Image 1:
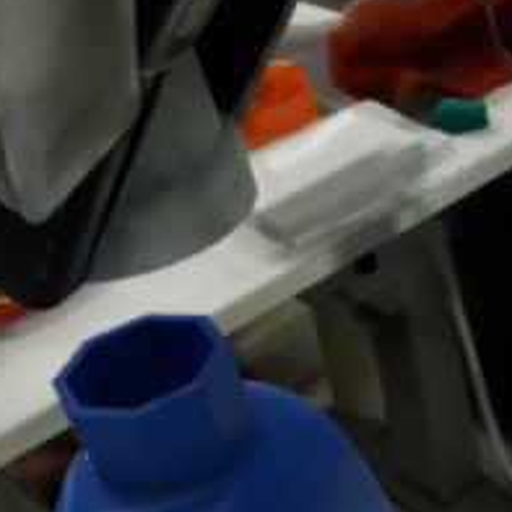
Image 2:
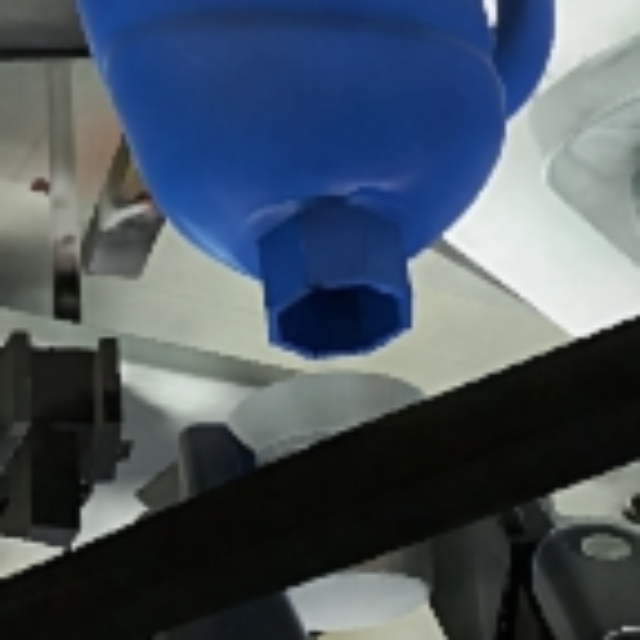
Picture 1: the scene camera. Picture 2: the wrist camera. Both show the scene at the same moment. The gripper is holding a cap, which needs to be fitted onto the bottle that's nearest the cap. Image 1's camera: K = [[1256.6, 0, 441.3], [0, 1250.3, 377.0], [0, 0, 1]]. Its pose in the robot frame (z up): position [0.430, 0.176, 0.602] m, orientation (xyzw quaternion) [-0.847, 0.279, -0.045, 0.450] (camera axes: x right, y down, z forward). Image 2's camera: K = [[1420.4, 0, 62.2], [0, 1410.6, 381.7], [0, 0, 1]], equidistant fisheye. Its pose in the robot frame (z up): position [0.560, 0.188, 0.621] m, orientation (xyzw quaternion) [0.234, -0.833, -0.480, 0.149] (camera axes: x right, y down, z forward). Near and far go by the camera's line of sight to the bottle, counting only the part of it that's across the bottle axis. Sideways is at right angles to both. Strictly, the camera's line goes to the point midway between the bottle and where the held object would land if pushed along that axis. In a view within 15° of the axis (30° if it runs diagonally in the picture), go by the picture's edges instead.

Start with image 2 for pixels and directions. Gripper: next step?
Move the cap 3.0 mm right and 4.3 mm away from the camera. Then guide it straight on.
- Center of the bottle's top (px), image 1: [140, 362]
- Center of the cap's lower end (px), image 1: [139, 222]
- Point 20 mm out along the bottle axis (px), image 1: [77, 205]
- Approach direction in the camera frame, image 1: [0.17, 0.79, 0.59]
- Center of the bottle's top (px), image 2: [340, 320]
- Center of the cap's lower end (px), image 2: [329, 419]
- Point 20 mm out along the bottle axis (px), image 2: [360, 461]
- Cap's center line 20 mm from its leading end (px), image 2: [348, 575]
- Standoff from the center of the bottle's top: 16.1 mm
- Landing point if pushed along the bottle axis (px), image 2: [314, 306]
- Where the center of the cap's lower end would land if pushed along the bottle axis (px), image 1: [185, 346]
